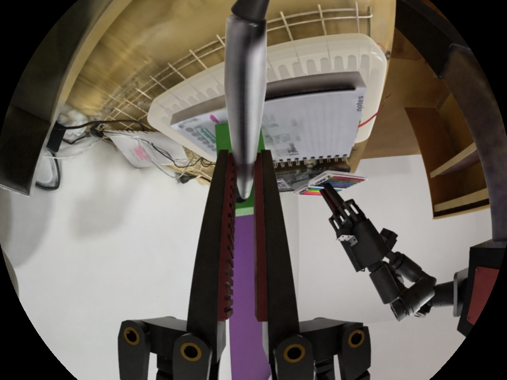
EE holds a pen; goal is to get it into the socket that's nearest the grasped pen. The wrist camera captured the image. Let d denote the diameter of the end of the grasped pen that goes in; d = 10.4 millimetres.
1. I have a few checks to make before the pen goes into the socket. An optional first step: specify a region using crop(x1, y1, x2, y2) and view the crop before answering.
crop(190, 160, 290, 260)
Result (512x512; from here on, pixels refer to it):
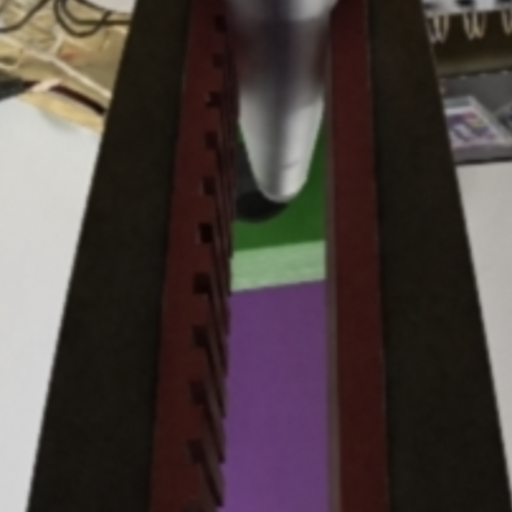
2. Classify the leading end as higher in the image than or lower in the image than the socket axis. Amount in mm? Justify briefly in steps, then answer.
Leading end at (280, 181), socket at (252, 181)
Gap along the axis ≈ 7.8 mm
Pushed straight in, it lands at (279, 191)
Its miss has a component of 9.0 px toward the bottom of the picture
Scale that way ≈ 5.62 px/mm
Offset = 9.0 / 5.62 = 1.6 mm
Answer: 1.6 mm lower
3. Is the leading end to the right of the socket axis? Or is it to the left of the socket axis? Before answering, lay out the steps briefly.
Leading end at (280, 181), socket at (252, 181)
Gap along the axis ≈ 7.8 mm
Pushed straight in, it lands at (279, 191)
Its miss has a component of 27.2 px to the right
Scale that way ≈ 5.75 px/mm
Offset = 27.2 / 5.75 = 4.7 mm
Answer: right
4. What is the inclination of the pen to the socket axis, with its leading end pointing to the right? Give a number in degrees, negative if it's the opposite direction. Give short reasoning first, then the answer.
Leading end at (280, 181)
50 mm back along its center line: (279, 76)
If it were straight, that would be at (284, 84)
The difference has a component of 5.7 px to the left
At about 8.88 px/mm, that's 5.7 / 8.88 = 0.6 mm
Its back end leans asin(0.6 / 50) = 1° that way, so its leading end points to the right
Answer: +1
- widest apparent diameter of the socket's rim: 75 px
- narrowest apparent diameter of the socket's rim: 71 px
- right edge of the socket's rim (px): (290, 182)
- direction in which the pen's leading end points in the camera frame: [-0.04, 0.26, 0.96]
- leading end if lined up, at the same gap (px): (251, 171)
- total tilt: 1°
